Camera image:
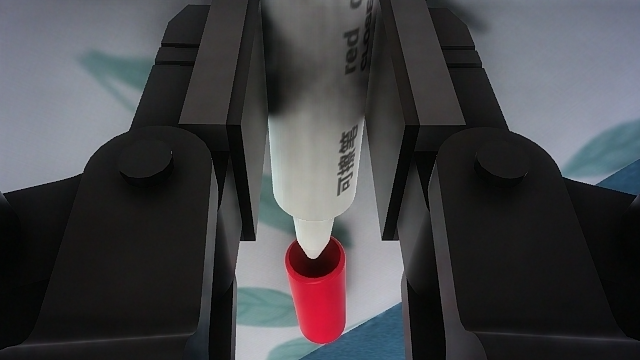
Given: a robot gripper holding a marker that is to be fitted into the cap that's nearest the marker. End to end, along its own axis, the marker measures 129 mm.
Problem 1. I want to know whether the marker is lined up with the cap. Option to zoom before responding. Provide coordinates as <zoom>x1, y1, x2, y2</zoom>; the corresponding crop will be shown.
<zoom>250, 150, 390, 290</zoom>
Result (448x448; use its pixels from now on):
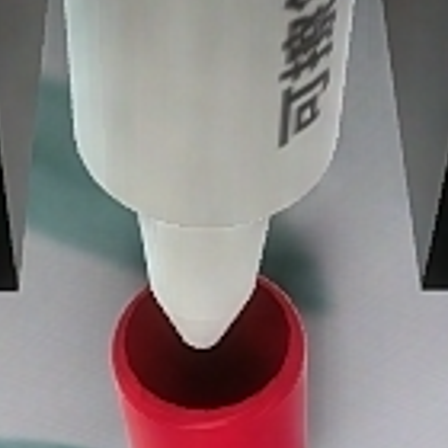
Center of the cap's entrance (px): (207,337)
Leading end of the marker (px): (201,333)
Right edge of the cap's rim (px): (289,326)
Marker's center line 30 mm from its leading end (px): (207,85)
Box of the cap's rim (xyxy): [124, 270, 289, 408]
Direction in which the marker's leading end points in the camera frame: [-0.02, 0.65, 0.76]

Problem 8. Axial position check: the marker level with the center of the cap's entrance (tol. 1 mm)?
Yes
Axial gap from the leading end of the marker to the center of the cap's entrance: 0.7 mm
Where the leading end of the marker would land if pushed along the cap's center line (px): (202,338)

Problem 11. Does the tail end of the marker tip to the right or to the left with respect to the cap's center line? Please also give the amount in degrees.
Right, 4°

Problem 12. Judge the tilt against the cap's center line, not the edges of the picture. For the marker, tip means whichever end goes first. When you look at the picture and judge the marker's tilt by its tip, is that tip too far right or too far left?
The tip is too far left.

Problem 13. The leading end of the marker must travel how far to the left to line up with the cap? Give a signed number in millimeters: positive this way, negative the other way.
-0.4

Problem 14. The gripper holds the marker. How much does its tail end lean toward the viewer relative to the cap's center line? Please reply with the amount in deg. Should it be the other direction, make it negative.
2
